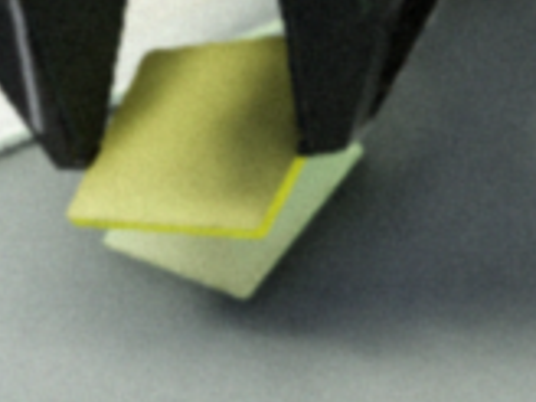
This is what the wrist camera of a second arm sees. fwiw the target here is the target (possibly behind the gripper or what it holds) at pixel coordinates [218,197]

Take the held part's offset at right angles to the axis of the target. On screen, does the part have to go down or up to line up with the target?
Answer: Up
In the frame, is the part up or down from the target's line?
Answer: It's down from the line in the frame.
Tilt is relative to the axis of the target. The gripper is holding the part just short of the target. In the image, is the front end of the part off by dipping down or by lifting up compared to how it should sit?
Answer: down
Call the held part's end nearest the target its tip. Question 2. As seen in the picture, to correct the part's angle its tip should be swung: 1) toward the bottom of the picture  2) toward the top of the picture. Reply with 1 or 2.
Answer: 2
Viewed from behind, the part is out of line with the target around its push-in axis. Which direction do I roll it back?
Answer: Clockwise
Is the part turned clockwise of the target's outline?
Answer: No.
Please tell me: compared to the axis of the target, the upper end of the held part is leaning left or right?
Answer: left
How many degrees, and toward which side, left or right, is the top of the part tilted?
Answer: 4.6 degrees, left
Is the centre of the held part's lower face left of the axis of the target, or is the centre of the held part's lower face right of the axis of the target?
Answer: right
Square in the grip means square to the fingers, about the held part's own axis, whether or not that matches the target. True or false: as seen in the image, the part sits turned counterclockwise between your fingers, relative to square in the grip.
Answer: False
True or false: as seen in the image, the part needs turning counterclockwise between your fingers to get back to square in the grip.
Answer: True
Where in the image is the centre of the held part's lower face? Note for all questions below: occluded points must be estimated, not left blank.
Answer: x=204, y=143
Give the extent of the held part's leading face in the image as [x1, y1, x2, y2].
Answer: [72, 38, 371, 239]
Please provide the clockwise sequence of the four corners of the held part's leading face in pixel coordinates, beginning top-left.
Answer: x=153, y=61, x=371, y=38, x=264, y=239, x=72, y=226
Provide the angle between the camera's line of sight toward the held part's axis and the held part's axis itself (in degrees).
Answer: 37.3°
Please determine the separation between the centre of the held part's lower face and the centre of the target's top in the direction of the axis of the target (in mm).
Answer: 32 mm
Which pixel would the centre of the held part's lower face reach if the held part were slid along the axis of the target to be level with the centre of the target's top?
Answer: x=252, y=217
